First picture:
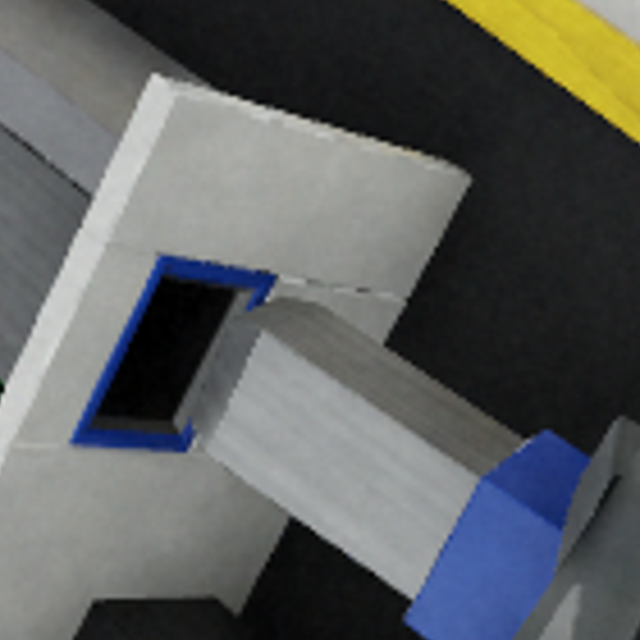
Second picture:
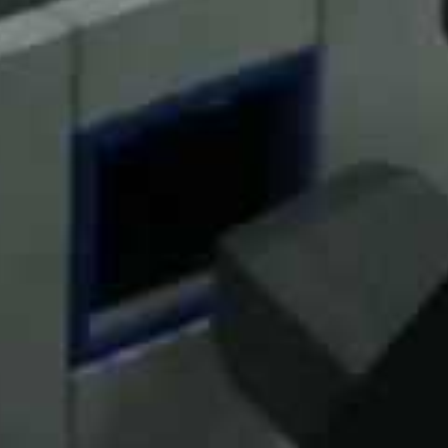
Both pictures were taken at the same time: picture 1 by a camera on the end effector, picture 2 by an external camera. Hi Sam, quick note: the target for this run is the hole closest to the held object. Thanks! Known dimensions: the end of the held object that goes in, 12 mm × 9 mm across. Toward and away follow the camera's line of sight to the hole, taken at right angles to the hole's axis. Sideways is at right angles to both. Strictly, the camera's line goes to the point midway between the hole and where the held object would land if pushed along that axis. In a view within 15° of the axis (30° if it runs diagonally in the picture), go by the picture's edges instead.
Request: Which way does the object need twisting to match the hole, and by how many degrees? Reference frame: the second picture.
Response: Clockwise, 12.1°
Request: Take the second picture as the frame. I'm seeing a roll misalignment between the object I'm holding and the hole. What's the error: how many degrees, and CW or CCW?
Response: 12.1° CCW
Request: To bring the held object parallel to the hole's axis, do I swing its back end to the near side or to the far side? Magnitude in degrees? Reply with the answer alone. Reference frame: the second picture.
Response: 9.3 deg to the near side
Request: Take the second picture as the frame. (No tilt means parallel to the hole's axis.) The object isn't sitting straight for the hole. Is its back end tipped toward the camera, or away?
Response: Away
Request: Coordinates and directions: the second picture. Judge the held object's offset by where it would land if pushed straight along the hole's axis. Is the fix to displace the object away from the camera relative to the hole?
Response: No
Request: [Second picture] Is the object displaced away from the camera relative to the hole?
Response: Yes
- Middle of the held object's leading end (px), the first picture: [232, 357]
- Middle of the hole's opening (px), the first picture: [175, 360]
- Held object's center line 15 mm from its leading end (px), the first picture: [387, 464]
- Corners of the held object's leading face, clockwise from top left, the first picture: [230, 311], [284, 287], [234, 400], [180, 428]
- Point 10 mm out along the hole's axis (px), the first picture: [254, 428]
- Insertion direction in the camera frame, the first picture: [-0.65, -0.54, 0.53]
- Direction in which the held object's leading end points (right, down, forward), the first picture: [-0.79, -0.55, 0.26]
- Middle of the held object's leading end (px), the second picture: [286, 241]
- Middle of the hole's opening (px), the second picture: [195, 208]
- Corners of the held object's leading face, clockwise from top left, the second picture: [208, 233], [375, 143], [363, 248], [199, 337]
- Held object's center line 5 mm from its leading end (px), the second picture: [347, 299]
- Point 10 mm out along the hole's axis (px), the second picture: [327, 274]
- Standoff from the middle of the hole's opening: 4.0 mm
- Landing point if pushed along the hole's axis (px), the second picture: [234, 214]
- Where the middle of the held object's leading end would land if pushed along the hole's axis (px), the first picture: [201, 331]
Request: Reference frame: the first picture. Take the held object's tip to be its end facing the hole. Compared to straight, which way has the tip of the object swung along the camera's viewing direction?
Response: Toward the camera
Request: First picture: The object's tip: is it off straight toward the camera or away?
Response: Toward, by 17.0°.
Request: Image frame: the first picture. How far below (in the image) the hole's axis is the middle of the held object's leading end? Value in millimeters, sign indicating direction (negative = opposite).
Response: -3.1
